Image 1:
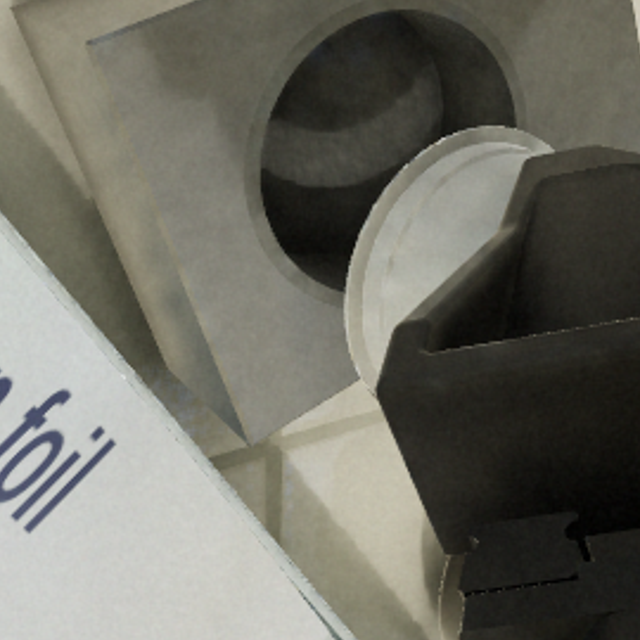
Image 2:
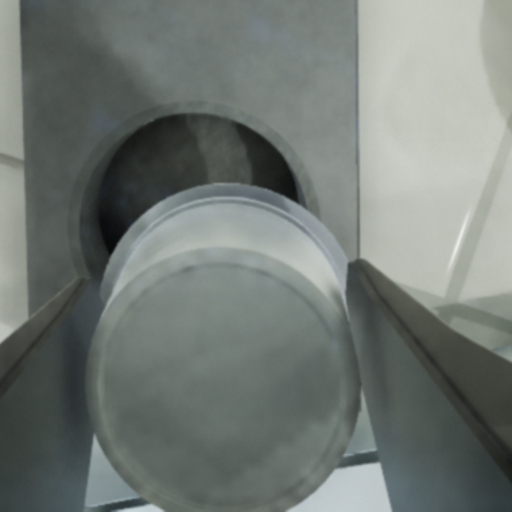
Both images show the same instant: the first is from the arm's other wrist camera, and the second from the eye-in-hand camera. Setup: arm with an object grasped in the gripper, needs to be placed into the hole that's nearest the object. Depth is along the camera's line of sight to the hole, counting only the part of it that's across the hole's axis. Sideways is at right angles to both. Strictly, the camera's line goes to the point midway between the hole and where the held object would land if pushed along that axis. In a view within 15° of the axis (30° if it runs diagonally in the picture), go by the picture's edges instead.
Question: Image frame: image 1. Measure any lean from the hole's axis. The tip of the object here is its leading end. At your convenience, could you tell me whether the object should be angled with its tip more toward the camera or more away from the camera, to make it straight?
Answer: Away

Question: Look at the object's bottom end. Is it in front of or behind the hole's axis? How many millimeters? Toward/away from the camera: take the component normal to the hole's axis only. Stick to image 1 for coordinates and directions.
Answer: 1 mm in front

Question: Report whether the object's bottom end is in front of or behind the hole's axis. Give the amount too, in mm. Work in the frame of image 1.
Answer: 1 mm in front

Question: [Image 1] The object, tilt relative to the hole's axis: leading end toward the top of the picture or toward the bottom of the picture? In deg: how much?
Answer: 4° down
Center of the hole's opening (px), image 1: [398, 155]
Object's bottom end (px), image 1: [476, 277]
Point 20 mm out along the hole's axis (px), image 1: [457, 181]
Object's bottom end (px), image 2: [227, 314]
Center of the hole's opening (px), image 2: [192, 227]
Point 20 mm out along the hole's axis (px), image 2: [188, 244]
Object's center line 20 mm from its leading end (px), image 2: [225, 339]
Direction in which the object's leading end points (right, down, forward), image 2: [0.09, 0.03, 1.00]
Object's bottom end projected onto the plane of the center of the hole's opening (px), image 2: [228, 270]
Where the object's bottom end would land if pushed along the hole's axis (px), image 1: [364, 218]

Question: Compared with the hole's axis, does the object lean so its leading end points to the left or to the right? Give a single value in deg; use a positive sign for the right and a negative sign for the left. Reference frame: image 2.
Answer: 1
